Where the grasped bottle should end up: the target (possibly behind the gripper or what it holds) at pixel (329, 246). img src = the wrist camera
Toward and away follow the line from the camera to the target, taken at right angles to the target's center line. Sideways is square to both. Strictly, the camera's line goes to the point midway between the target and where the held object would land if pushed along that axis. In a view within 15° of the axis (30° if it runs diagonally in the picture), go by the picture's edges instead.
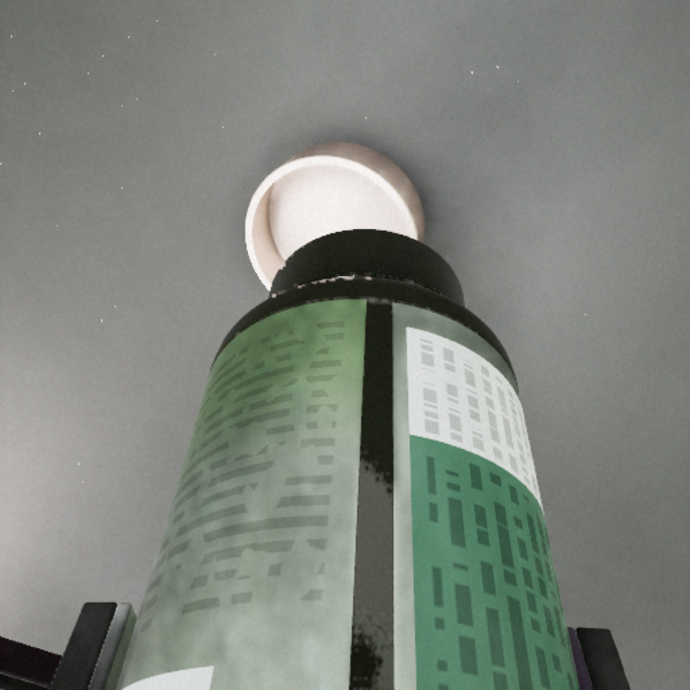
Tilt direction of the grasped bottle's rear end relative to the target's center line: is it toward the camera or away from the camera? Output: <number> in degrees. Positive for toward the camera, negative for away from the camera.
-7

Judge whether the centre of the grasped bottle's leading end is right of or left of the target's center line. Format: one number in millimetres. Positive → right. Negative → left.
16

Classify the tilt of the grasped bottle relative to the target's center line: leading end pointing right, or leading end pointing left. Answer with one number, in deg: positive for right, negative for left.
-13

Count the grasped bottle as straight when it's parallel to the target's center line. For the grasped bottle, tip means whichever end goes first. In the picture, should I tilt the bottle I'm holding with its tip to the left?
No
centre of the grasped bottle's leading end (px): (365, 309)
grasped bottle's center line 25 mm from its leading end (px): (362, 386)
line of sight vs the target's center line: 27 deg
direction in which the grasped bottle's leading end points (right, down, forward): [0.06, -0.71, 0.70]
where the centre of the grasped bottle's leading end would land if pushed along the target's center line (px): (387, 254)
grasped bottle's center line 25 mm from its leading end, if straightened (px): (343, 367)
